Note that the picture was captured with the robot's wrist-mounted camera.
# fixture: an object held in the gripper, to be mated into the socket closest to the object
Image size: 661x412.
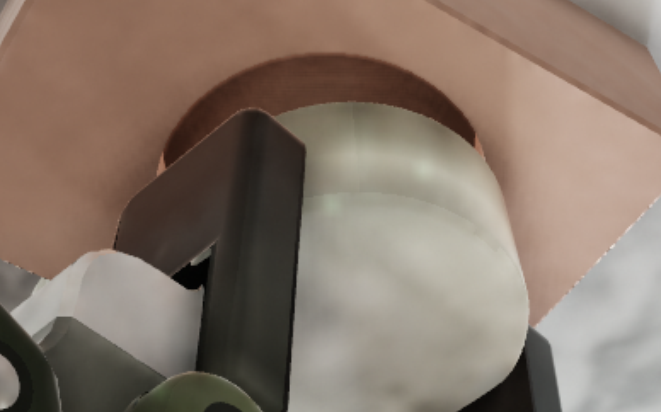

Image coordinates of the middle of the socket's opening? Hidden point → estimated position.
(322, 196)
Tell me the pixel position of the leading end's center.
(345, 236)
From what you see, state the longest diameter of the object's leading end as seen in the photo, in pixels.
324 px
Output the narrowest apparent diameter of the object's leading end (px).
250 px
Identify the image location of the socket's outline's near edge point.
(310, 52)
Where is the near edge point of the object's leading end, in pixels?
(335, 100)
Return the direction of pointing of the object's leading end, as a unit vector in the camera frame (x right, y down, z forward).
[-0.04, -0.57, 0.82]
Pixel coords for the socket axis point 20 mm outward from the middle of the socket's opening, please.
(329, 316)
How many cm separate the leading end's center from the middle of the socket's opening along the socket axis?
0.19 cm
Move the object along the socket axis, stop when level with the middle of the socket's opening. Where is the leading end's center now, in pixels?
(344, 226)
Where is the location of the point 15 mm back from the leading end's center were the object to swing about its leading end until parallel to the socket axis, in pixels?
(352, 326)
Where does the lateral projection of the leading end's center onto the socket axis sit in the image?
(323, 207)
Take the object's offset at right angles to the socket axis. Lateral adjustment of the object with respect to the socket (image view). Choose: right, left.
Left
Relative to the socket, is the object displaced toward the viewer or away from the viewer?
Away from the viewer
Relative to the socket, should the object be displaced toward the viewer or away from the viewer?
Toward the viewer
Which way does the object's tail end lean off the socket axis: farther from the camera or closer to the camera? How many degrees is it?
Farther, 1 degree
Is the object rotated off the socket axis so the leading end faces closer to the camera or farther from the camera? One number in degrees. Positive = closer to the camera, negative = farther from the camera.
1
